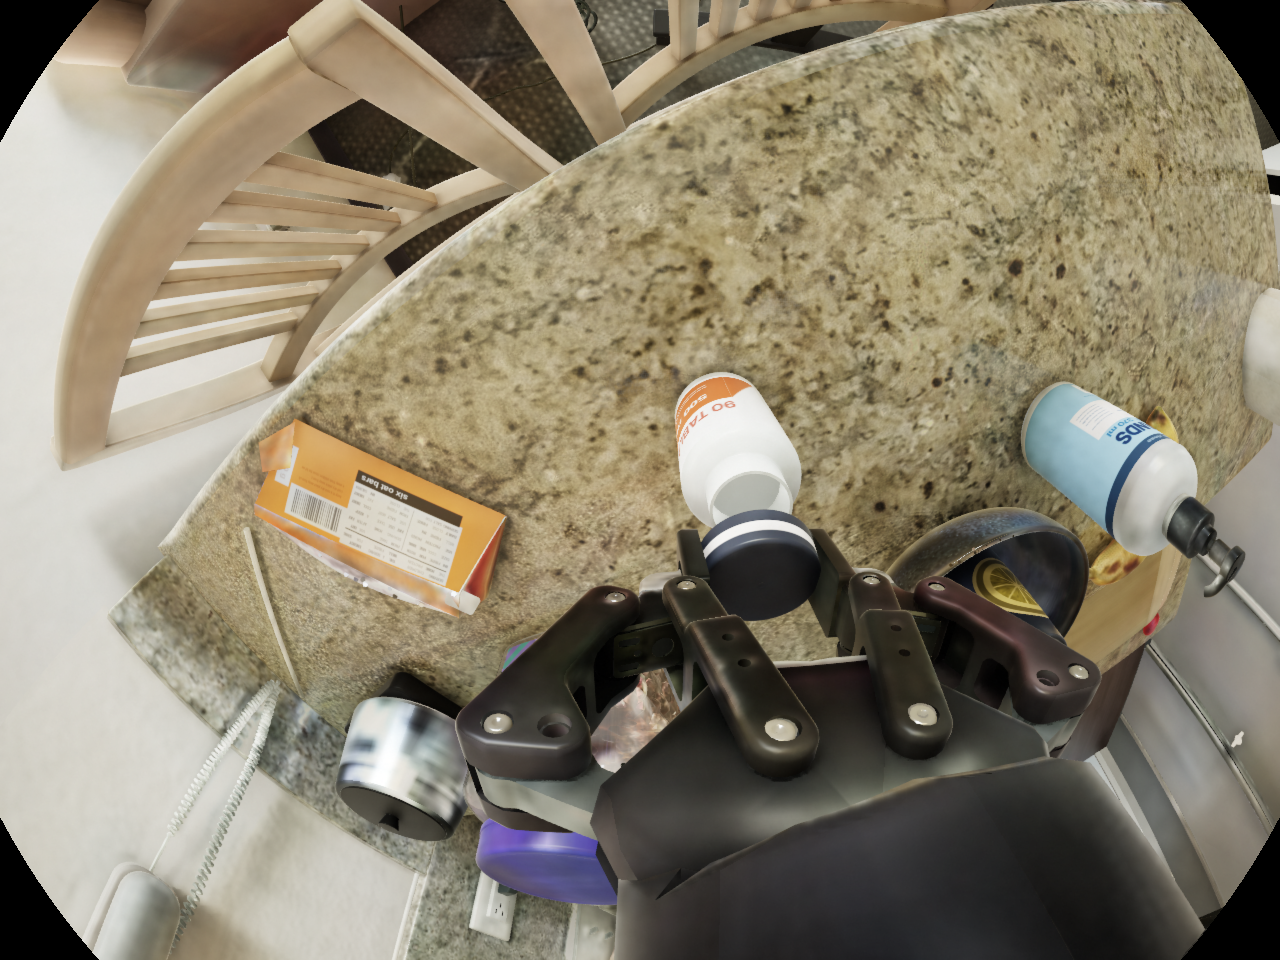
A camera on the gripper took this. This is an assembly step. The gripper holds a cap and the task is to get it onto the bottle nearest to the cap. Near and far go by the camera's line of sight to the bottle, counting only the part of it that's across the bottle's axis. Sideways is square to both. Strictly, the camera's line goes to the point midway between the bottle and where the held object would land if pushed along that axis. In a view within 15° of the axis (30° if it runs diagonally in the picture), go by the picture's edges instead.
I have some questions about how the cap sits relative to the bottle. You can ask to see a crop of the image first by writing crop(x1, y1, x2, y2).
crop(640, 460, 870, 690)
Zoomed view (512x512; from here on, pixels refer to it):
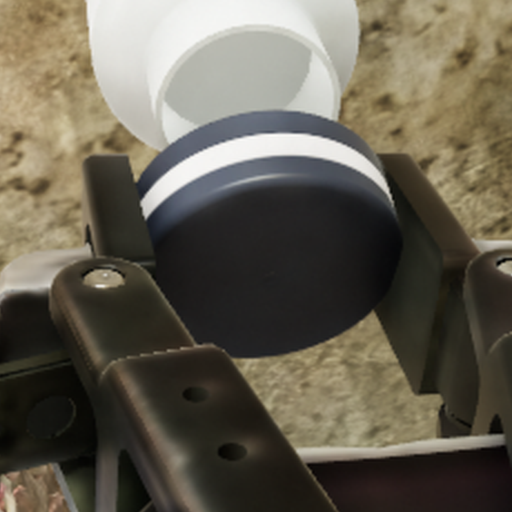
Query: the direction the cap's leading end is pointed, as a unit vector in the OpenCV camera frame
[0.03, -0.60, 0.80]
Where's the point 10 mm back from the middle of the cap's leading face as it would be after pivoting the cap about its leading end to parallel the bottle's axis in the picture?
[268, 247]
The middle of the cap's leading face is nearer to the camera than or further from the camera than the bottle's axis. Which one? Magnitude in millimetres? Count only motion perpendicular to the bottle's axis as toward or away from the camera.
3 mm further
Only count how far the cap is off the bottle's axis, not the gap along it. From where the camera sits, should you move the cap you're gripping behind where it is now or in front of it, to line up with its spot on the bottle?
In front
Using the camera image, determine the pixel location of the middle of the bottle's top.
[248, 109]
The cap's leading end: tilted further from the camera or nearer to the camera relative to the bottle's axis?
nearer
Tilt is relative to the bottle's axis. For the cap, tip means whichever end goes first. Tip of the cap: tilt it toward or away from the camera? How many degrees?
Away, 9°
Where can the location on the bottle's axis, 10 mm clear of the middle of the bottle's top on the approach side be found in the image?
[259, 141]
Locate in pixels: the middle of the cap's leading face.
[257, 207]
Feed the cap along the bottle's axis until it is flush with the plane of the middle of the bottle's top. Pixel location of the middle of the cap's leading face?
[235, 132]
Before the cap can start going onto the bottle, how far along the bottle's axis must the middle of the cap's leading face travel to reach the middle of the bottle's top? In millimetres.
22 mm
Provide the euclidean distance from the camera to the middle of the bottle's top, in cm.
18.6 cm
